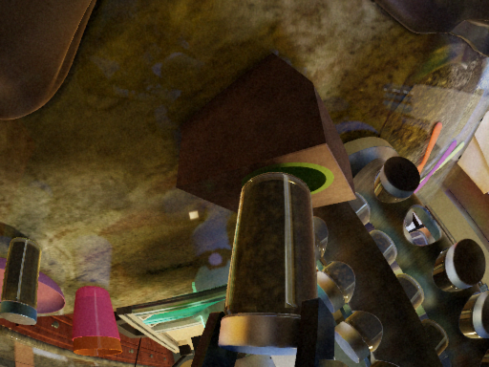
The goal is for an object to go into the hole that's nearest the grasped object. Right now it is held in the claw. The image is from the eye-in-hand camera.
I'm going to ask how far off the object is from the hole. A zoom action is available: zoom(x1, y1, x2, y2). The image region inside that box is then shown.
zoom(160, 67, 460, 367)
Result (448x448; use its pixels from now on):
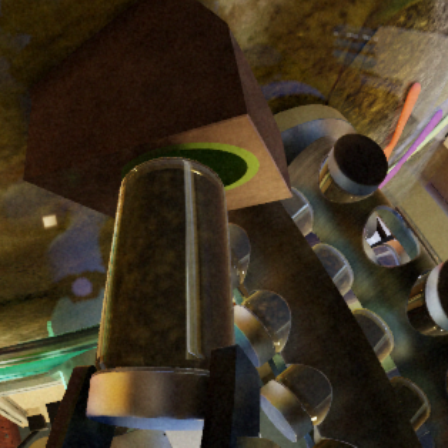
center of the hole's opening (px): (190, 174)
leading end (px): (172, 191)
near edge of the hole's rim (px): (189, 149)
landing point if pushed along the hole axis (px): (171, 174)
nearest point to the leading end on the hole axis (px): (191, 191)
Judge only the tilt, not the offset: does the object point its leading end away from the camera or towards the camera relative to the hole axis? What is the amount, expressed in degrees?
away, 21.1°
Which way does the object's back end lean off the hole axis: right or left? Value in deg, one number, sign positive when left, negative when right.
3.0
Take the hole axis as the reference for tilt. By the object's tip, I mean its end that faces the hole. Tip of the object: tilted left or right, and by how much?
Right by 3.0°
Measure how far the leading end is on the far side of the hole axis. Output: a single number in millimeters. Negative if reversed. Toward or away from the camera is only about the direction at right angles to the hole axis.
-1.6
